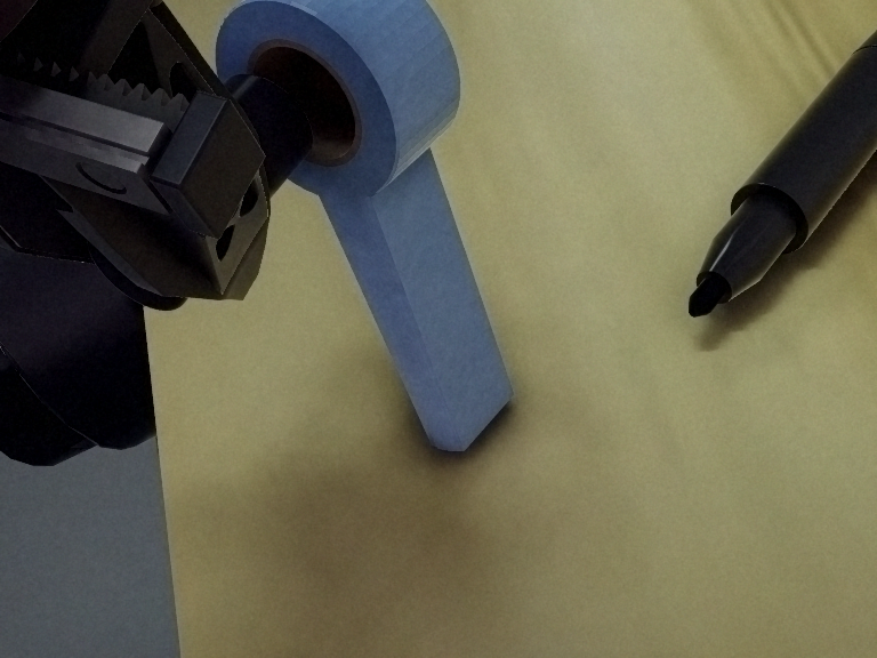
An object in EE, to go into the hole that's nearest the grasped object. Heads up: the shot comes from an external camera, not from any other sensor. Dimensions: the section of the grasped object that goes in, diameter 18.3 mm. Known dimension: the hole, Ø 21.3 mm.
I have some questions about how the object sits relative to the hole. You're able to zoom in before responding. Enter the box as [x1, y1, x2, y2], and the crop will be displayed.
[190, 10, 450, 270]
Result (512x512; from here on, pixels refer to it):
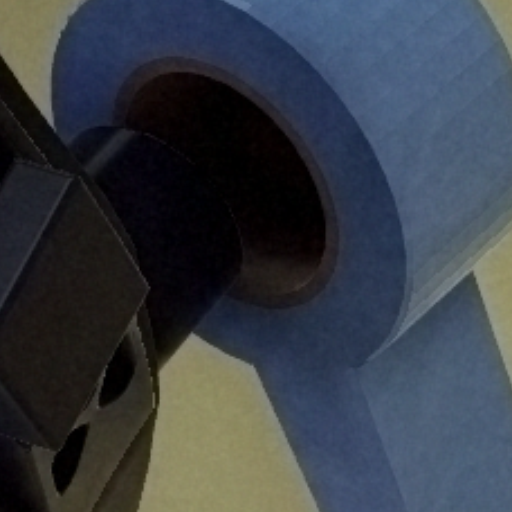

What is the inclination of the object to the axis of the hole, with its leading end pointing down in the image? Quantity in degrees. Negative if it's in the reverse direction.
-8.1

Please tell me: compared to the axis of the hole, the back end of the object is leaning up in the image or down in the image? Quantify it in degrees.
down, 8.1°

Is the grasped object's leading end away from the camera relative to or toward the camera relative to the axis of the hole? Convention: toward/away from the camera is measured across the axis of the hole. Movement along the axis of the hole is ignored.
away

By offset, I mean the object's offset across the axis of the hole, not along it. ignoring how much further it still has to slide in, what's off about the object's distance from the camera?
it's too far

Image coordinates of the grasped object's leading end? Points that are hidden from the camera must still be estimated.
x=155, y=208

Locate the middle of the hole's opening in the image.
x=223, y=185

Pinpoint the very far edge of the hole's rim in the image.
x=165, y=232

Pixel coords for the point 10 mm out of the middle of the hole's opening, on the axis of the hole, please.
x=149, y=246

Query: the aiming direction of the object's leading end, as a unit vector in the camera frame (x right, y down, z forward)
[0.49, -0.69, 0.53]

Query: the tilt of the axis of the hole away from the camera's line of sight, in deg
52.3°

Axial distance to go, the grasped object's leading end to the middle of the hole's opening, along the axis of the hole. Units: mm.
2.6 mm

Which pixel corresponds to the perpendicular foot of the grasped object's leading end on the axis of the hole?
x=204, y=201

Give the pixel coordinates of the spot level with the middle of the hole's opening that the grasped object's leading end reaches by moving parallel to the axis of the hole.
x=174, y=193

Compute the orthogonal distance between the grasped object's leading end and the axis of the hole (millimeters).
6.4 mm
